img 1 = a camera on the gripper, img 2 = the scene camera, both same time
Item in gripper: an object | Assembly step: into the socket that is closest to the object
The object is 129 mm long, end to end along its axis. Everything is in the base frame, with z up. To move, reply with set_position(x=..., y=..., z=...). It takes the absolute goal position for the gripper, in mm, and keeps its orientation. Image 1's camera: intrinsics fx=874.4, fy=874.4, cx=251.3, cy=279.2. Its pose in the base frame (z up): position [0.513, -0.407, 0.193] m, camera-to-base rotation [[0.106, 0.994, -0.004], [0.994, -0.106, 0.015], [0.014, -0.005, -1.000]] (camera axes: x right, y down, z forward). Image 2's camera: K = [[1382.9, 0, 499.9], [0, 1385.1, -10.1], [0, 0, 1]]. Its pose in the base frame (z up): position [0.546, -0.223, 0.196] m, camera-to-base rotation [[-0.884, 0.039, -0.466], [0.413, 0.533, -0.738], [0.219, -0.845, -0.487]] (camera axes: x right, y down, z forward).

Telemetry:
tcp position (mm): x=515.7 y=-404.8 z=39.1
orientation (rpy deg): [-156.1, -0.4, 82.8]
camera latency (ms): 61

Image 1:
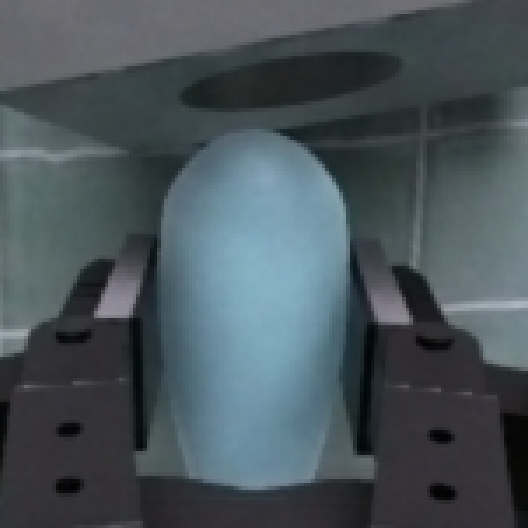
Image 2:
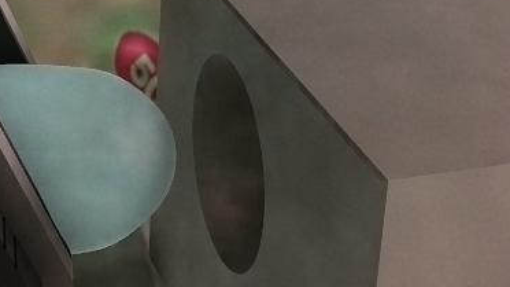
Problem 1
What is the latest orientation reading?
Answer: [-156.1, -0.4, 82.8]
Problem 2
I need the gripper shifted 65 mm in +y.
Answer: set_position(x=515.7, y=-339.8, z=39.1)
